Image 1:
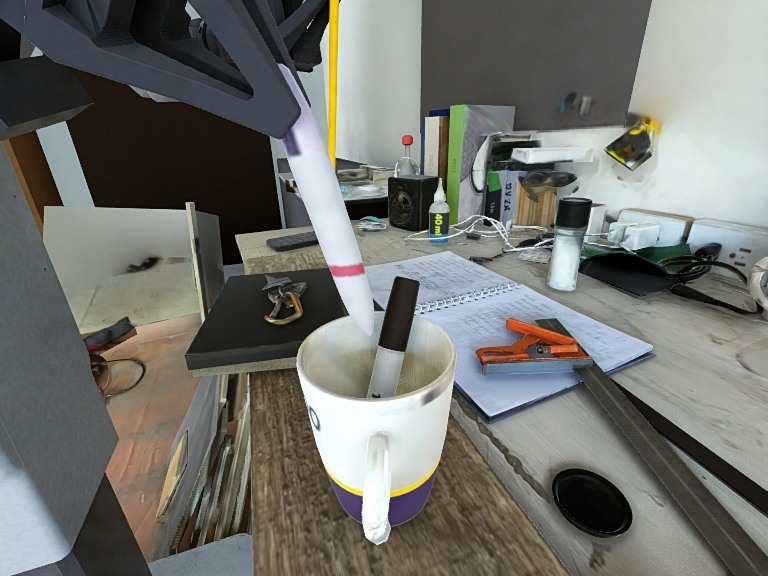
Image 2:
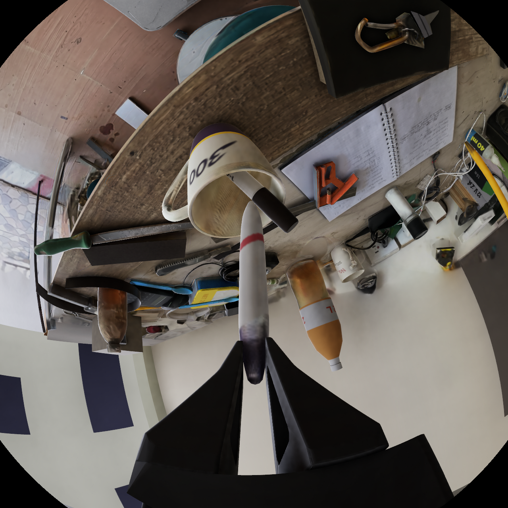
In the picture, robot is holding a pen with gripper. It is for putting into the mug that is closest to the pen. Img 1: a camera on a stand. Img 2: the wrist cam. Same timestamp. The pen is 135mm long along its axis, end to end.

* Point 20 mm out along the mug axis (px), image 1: [374, 316]
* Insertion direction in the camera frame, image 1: [0.03, 0.92, 0.39]
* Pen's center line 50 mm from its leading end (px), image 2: [252, 248]
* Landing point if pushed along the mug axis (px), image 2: [250, 200]
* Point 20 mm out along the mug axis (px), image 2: [244, 226]
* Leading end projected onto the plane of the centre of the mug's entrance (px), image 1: [370, 337]
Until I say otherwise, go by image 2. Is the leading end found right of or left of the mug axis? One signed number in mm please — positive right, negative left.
12.1
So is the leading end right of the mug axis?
Yes
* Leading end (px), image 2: [251, 201]
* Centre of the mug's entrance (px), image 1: [376, 349]
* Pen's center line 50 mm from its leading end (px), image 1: [345, 263]
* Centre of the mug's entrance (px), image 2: [238, 207]
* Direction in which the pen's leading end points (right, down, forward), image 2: [-0.02, -0.80, 0.60]
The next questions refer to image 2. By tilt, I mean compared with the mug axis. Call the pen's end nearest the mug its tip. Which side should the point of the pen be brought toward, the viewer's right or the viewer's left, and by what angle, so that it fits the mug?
The viewer's left, 13°
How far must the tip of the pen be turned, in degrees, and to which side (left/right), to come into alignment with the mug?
13 degrees, left
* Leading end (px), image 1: [370, 335]
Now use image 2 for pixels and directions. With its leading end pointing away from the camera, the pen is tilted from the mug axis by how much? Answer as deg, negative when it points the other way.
11
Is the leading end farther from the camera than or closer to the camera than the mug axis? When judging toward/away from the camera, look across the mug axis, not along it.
Closer
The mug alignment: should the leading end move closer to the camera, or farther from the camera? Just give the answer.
Farther
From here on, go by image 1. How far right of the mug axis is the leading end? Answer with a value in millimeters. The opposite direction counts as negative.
-2.9
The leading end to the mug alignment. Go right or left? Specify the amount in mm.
Right, 2.9 mm
